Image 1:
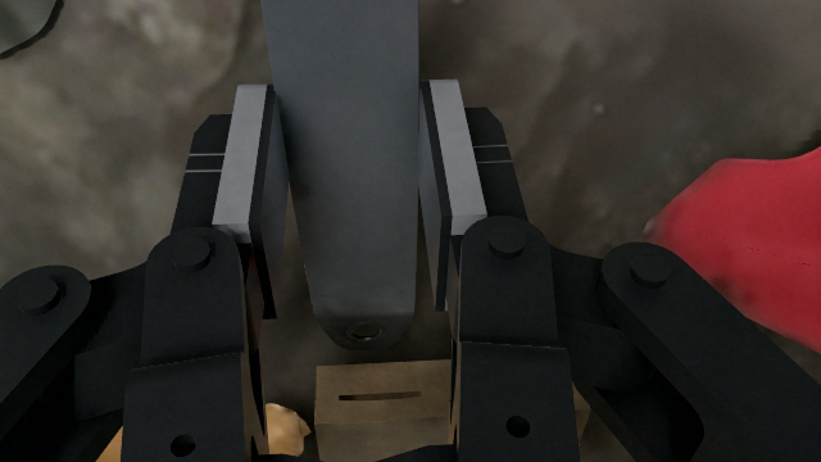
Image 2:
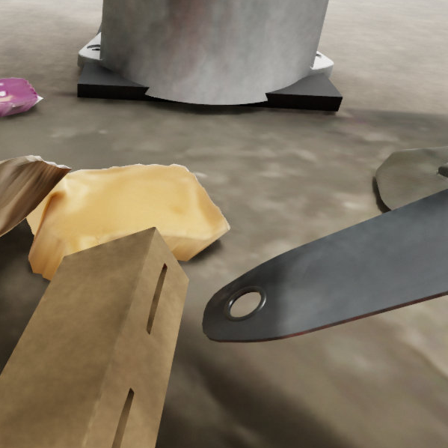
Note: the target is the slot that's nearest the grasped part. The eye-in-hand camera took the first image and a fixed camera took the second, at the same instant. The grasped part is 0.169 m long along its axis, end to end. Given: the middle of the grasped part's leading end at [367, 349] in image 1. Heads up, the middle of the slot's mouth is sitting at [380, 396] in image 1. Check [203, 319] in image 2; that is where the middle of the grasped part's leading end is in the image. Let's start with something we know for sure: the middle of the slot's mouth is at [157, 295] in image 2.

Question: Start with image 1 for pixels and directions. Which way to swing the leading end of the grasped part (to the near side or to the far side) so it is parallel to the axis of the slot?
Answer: near side

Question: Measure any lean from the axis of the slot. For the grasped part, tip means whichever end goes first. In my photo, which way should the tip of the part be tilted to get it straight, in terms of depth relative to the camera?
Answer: Toward the camera

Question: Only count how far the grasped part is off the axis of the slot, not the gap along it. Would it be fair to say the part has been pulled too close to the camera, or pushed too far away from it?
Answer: pushed

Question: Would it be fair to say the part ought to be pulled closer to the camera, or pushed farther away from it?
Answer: pulled

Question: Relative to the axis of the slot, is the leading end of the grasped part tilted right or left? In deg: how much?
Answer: right, 1°

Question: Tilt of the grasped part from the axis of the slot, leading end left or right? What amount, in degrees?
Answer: right, 1°
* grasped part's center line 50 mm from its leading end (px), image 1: [359, 247]
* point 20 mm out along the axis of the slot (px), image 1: [378, 354]
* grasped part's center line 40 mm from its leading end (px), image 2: [385, 257]
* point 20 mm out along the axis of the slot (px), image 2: [241, 275]
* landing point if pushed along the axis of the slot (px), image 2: [183, 322]
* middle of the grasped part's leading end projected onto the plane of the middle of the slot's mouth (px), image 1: [368, 359]
